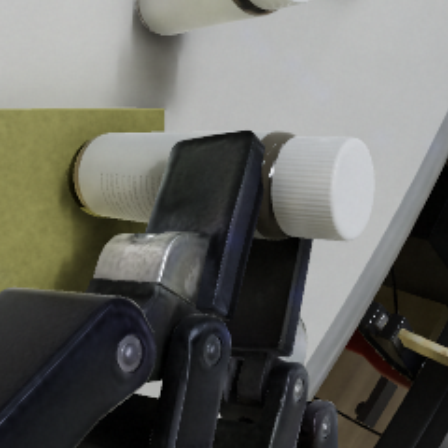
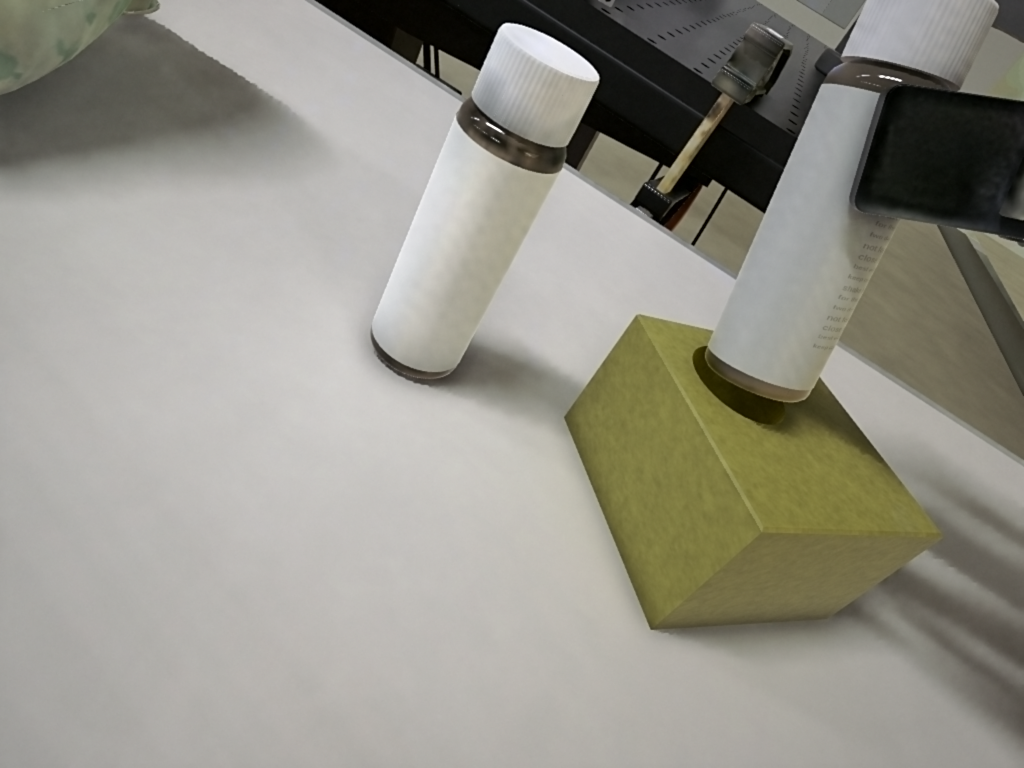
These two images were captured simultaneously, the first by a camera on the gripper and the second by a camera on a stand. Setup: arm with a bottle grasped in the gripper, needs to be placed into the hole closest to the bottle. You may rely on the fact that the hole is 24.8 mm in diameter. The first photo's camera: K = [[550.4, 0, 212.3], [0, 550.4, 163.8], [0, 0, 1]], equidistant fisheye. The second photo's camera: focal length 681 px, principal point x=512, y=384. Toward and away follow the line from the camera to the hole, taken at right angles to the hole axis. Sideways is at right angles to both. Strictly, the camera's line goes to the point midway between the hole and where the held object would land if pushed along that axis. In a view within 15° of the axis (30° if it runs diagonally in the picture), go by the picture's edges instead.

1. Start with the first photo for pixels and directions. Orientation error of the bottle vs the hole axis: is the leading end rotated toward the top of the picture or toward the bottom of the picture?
down
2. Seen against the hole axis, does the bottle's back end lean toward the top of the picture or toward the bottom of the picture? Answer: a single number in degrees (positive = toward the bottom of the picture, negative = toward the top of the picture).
-8
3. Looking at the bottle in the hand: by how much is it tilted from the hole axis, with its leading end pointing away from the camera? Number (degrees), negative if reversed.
-16
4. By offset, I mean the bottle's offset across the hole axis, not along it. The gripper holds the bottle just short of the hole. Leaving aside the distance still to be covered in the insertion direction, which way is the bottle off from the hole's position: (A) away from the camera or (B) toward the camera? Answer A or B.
B
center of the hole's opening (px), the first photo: x=107, y=176
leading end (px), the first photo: x=103, y=174
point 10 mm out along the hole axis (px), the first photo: x=120, y=180
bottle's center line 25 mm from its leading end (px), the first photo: x=165, y=178
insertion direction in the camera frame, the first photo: [-0.55, -0.10, 0.83]
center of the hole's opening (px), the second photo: x=738, y=383
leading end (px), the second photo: x=753, y=379
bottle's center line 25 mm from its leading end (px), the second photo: x=803, y=273
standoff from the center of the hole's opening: 4.2 mm
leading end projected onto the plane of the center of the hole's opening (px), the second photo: x=741, y=392
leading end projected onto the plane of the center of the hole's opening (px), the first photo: x=98, y=173
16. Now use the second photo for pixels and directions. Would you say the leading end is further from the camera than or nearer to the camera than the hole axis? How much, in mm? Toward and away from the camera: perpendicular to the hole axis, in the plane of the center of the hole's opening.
2.6 mm nearer
